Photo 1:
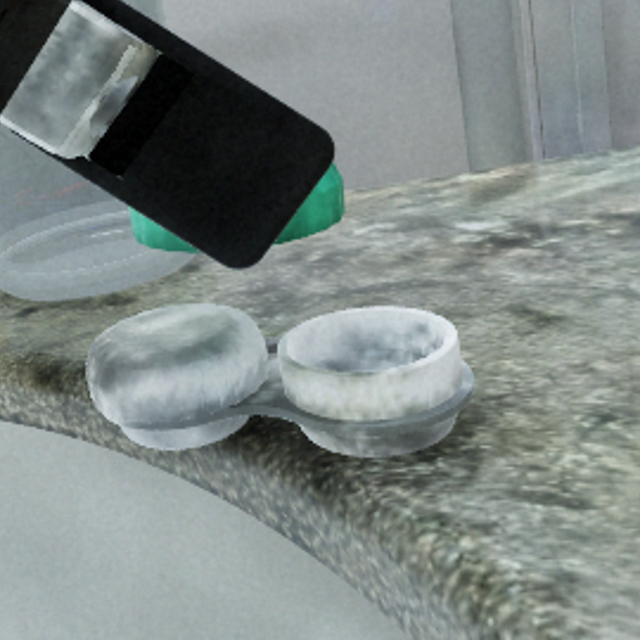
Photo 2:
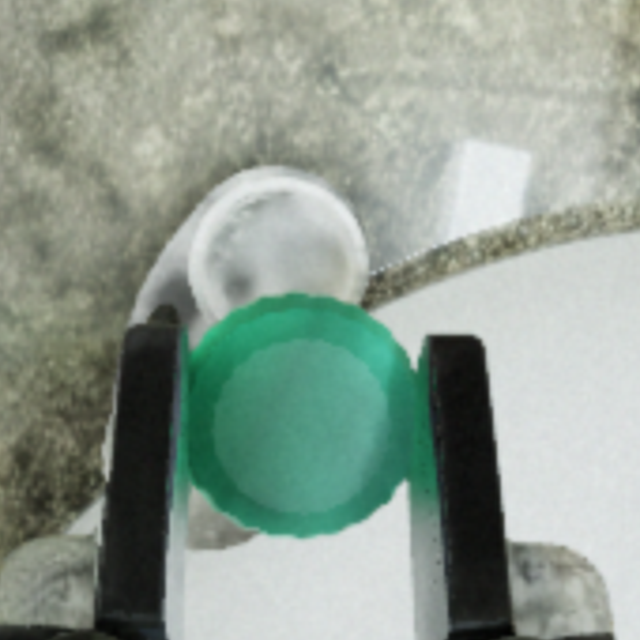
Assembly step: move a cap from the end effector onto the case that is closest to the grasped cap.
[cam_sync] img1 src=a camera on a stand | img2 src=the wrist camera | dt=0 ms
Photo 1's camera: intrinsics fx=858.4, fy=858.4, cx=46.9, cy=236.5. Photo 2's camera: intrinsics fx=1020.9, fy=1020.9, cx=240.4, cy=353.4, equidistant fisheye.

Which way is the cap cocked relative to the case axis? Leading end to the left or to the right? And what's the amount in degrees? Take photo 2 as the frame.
0°

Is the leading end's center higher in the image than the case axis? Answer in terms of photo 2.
No

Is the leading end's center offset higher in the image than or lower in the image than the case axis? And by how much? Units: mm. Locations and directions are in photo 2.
16.4 mm lower

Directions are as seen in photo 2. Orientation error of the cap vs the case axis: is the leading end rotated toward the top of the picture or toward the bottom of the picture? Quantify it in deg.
3° down

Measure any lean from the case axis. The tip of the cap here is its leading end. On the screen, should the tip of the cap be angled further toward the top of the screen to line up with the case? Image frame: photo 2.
Yes

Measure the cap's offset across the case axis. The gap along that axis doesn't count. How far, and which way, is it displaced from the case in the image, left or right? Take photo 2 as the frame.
1.6 mm right
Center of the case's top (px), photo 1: [363, 337]
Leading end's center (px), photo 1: [236, 223]
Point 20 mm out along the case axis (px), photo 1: [345, 217]
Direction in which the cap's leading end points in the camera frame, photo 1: [0.16, 0.96, 0.23]
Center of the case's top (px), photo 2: [278, 266]
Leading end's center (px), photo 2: [297, 411]
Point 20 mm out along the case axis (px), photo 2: [285, 284]
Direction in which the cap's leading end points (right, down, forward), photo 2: [0.00, -0.14, 0.99]
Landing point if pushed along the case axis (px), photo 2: [288, 373]
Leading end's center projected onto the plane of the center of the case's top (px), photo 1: [261, 358]
